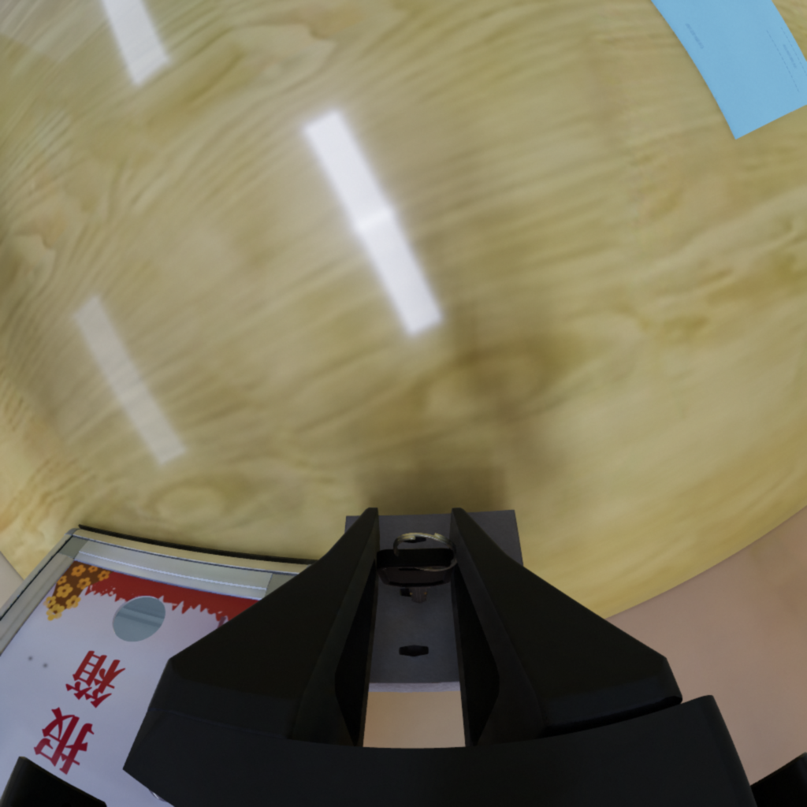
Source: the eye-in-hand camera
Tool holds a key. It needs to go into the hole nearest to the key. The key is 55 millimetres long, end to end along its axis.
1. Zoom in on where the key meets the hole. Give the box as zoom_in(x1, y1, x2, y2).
zoom_in(370, 540, 470, 640)
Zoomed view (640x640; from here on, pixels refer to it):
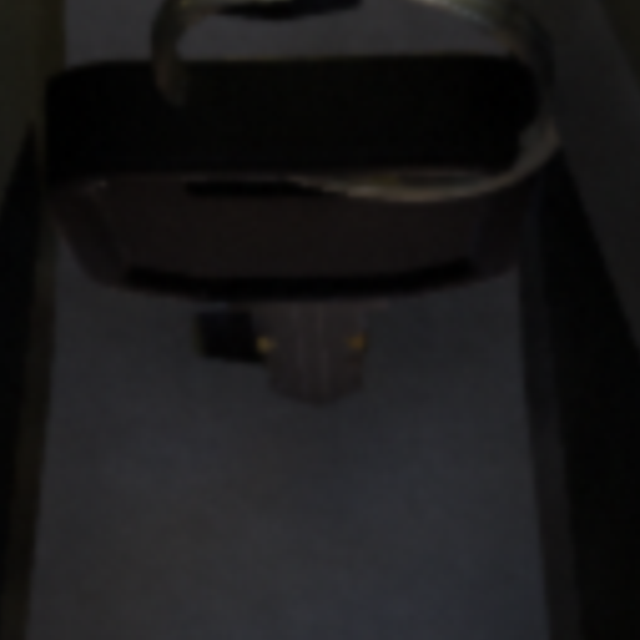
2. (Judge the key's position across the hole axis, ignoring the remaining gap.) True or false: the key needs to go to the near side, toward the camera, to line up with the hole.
False
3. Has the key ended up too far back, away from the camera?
No
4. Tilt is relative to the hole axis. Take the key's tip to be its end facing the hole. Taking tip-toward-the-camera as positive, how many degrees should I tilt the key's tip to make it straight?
2 degrees
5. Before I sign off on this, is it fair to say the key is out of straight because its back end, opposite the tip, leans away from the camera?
No
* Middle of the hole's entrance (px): (281, 332)
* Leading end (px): (317, 395)
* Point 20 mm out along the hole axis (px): (263, 205)
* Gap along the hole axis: 0.2 cm
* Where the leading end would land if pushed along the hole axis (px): (318, 405)
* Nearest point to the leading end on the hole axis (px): (279, 322)
